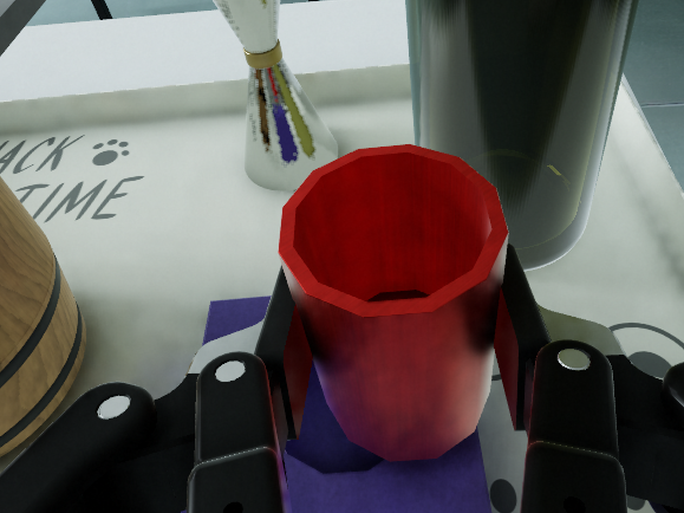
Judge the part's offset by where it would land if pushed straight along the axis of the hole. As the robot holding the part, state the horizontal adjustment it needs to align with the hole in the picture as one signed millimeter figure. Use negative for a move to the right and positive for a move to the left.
+17.7 mm
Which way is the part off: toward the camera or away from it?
Toward the camera, 4.4 mm.
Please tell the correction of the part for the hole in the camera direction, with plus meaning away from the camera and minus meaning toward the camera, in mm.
+4.4 mm
